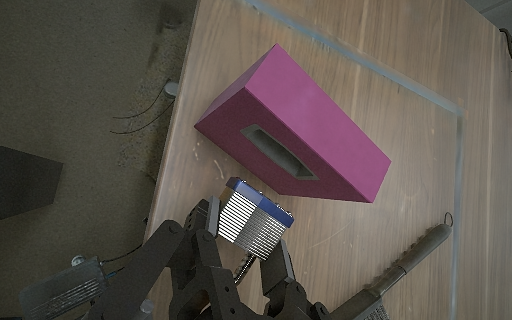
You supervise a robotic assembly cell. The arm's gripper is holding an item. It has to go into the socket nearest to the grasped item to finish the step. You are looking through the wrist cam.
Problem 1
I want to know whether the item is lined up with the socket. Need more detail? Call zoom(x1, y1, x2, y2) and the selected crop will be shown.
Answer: zoom(170, 50, 390, 270)
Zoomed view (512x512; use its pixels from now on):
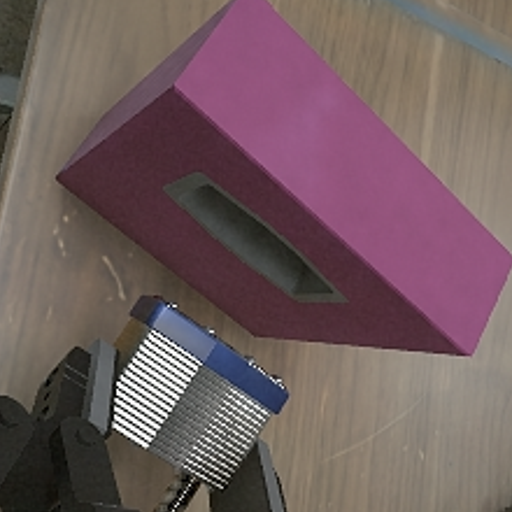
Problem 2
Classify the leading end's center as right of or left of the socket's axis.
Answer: Right
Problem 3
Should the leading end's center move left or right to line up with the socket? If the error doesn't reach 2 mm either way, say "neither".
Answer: Left
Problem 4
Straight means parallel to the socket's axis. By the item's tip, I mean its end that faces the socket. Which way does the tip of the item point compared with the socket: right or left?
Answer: Right
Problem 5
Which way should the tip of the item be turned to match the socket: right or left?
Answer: Left
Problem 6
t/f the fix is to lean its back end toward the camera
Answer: true
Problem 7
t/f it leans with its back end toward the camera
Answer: false
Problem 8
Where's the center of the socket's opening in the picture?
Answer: (254, 244)
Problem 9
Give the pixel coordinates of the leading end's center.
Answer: (220, 336)
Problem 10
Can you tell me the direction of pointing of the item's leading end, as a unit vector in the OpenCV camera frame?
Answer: [0.55, -0.82, 0.16]
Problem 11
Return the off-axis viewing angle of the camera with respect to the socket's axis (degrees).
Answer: 68°
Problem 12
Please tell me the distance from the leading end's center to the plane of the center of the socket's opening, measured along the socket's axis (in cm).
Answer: 3.17 cm
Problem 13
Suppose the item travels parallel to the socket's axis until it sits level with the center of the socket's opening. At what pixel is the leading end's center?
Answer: (270, 254)
